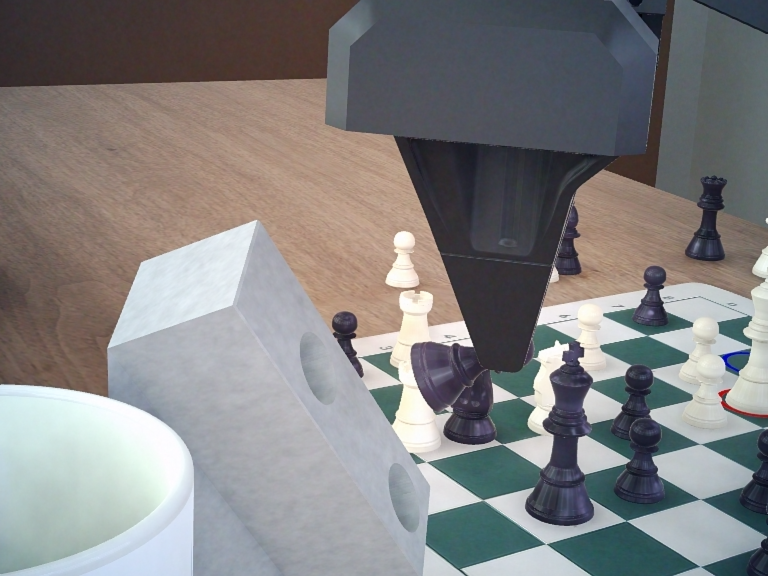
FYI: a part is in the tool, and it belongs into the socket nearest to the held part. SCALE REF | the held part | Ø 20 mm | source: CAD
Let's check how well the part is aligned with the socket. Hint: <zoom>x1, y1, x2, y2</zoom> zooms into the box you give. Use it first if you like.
<zoom>250, 196, 630, 576</zoom>
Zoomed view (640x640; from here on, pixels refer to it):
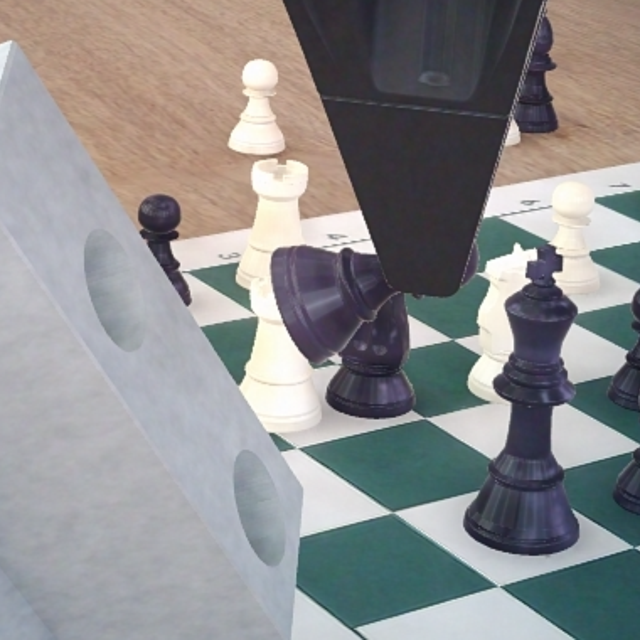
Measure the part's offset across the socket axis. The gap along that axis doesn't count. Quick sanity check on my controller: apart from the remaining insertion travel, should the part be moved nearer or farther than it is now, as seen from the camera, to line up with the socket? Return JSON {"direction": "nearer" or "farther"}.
{"direction": "nearer"}
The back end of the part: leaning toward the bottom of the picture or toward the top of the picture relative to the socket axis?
up
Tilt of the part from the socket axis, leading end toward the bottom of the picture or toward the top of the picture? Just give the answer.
down
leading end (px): (298,306)
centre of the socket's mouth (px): (115,290)
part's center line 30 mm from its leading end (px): (467,244)
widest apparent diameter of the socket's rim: 129 px
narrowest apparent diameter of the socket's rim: 51 px
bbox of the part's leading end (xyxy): [269, 247, 326, 365]
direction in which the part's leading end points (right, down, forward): [-0.88, 0.35, 0.33]
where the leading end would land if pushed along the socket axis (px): (153,350)
